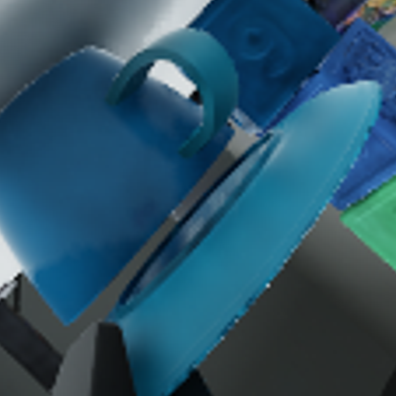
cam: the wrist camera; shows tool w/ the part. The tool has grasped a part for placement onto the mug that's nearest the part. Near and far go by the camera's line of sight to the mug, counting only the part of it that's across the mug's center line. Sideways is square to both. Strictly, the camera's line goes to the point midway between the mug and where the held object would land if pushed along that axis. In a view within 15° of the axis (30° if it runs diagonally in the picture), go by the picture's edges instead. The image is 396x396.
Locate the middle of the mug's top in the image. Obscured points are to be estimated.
(156, 221)
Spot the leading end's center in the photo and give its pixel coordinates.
(198, 212)
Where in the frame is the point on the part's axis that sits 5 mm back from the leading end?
(213, 228)
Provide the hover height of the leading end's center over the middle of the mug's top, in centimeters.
0.52 cm
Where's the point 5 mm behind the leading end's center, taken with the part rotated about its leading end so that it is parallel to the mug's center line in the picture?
(214, 227)
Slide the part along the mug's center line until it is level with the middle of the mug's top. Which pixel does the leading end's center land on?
(181, 196)
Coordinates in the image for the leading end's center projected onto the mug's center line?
(171, 236)
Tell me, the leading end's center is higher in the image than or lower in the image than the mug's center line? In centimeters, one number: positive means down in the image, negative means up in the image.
-0.79
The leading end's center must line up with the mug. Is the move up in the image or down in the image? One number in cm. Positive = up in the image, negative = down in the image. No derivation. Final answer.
-0.79
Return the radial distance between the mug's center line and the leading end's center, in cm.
1.52 cm
